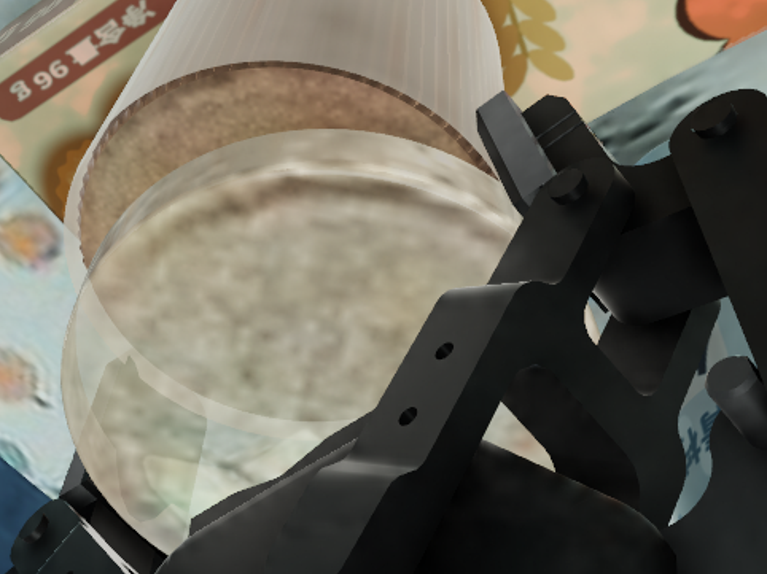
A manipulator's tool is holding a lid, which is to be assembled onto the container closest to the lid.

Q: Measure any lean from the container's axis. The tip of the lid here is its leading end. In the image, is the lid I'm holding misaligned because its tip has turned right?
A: No
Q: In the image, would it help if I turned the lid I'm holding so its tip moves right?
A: Yes
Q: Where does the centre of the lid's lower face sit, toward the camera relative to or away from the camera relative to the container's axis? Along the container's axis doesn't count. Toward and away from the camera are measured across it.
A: Away
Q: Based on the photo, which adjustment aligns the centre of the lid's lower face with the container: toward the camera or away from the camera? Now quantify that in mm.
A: 5.6 mm toward
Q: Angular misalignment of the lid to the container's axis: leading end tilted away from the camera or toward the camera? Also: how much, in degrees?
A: 5.6° away
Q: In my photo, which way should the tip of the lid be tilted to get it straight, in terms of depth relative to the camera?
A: Toward the camera
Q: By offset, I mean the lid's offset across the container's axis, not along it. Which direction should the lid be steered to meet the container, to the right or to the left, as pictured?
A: It should be steered to the left.
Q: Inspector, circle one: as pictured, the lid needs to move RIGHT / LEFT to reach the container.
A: Left
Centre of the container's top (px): (286, 261)
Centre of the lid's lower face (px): (326, 361)
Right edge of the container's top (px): (508, 304)
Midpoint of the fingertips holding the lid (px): (327, 255)
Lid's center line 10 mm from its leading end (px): (326, 402)
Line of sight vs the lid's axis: 36.1°
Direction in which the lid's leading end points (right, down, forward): [0.12, -0.41, 0.90]
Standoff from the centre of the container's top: 16.6 mm
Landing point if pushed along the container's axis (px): (336, 297)
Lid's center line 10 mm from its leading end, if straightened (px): (320, 405)
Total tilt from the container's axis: 7.2°
